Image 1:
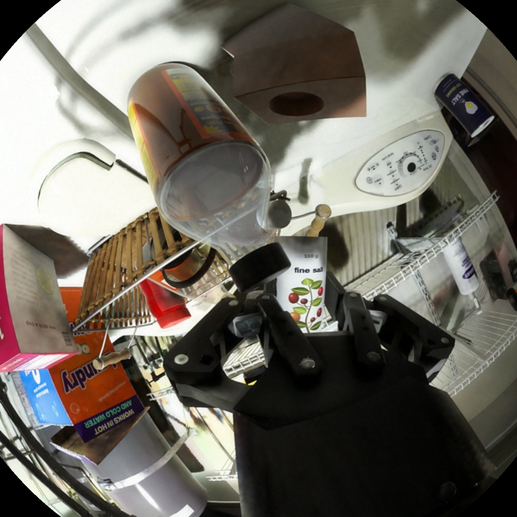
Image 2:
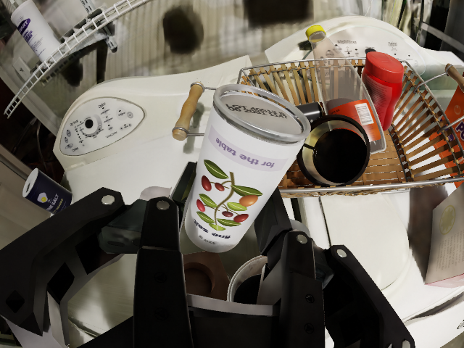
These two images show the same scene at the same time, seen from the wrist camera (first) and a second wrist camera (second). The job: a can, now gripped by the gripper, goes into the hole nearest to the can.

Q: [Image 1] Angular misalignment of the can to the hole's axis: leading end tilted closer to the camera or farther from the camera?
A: Farther
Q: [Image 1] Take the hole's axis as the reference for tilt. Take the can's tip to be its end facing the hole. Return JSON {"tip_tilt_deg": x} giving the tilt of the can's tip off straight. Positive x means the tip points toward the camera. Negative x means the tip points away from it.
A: {"tip_tilt_deg": -6}
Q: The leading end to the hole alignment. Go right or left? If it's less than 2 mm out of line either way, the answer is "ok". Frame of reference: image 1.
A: ok
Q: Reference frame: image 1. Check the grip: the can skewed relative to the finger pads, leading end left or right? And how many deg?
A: 0°
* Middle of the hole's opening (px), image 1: (296, 105)
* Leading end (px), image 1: (300, 236)
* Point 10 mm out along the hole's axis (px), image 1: (297, 116)
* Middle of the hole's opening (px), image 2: (195, 279)
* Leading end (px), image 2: (214, 225)
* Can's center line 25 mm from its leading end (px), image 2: (223, 204)
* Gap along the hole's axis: 103.4 mm
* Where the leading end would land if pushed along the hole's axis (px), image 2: (195, 279)
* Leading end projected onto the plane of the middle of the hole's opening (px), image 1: (295, 105)
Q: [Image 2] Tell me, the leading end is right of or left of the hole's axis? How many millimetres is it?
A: 0.5 mm right
